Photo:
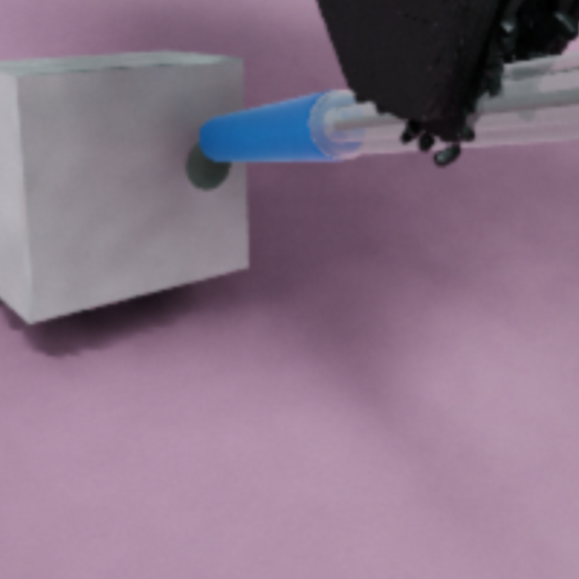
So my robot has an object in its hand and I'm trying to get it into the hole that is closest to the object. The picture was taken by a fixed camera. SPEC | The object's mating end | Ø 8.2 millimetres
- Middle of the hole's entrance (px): (208, 164)
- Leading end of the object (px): (218, 139)
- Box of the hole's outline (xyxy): [185, 137, 231, 190]
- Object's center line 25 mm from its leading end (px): (282, 131)
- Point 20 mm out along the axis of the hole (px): (275, 184)
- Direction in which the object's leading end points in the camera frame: [-0.46, 0.04, 0.89]
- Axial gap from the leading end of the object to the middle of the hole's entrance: 2.4 mm
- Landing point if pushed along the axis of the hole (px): (211, 137)
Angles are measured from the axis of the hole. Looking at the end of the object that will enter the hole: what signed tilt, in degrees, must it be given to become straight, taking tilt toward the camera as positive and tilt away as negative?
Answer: 12°
